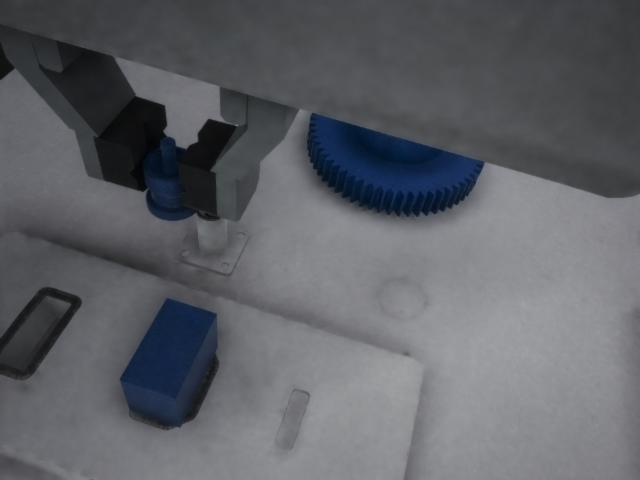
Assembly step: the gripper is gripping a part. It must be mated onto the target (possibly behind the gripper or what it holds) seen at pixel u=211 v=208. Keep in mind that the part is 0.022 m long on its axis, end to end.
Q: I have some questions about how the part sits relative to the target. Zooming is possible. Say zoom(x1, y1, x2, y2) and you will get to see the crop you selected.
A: zoom(80, 100, 230, 250)
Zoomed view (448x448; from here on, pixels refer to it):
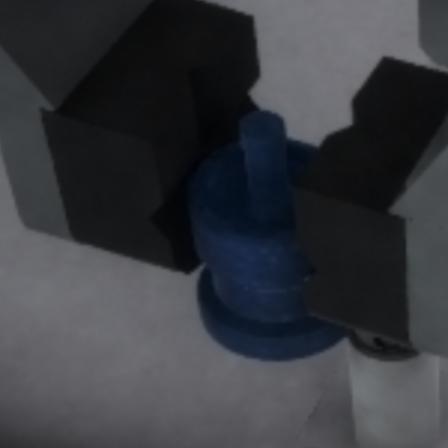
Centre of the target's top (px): (392, 322)
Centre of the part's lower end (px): (282, 307)
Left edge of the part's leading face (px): (199, 312)
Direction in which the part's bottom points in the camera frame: [-0.12, 0.63, 0.76]
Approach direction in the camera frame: [-0.12, 0.64, 0.76]
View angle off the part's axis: 43°
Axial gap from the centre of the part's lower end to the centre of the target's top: 0.0001 m
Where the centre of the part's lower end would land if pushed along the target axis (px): (282, 307)
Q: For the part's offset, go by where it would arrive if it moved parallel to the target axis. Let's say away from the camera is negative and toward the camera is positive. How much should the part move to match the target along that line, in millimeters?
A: +2.8 mm
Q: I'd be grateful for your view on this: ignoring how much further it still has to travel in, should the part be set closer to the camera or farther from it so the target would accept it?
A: closer
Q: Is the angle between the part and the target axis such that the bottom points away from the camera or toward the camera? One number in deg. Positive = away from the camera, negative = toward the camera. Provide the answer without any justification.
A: 0
